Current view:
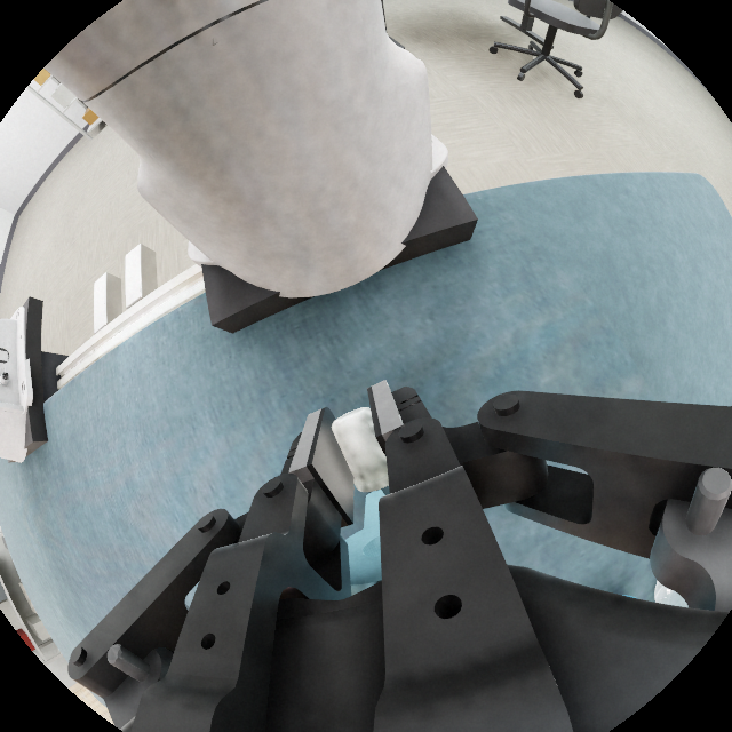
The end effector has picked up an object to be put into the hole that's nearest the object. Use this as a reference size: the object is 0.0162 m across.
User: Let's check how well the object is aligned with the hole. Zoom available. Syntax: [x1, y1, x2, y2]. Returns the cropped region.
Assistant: [290, 350, 510, 570]
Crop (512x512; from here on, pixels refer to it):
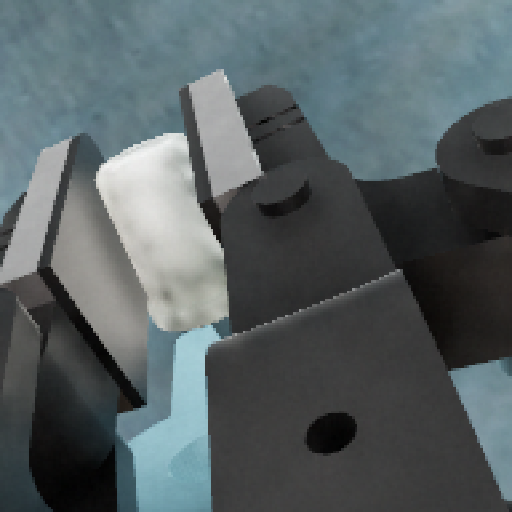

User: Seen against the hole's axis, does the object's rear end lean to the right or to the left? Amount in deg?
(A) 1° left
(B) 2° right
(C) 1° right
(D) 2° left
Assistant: D

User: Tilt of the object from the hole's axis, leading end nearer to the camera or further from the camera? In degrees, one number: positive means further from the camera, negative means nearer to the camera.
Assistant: 10

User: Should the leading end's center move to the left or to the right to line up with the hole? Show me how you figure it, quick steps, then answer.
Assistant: Leading end at (208, 299), hole at (222, 449)
Gap along the axis ≈ 23.5 mm
Pushed straight in, it lands at (273, 438)
Its miss has a component of 50.8 px to the right
Scale that way ≈ 6.85 px/mm
Offset = 50.8 / 6.85 = 7.4 mm
Final answer: Left

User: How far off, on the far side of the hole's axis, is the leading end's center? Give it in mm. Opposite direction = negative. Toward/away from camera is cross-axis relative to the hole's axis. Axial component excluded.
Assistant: -4.2
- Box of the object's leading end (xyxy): [155, 268, 263, 332]
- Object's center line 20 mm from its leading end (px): (148, 172)
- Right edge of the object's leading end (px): (261, 273)
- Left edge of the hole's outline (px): (167, 472)
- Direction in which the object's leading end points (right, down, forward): [0.41, 0.91, 0.04]
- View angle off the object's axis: 67°
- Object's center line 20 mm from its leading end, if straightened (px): (150, 168)
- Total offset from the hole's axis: 8.5 mm
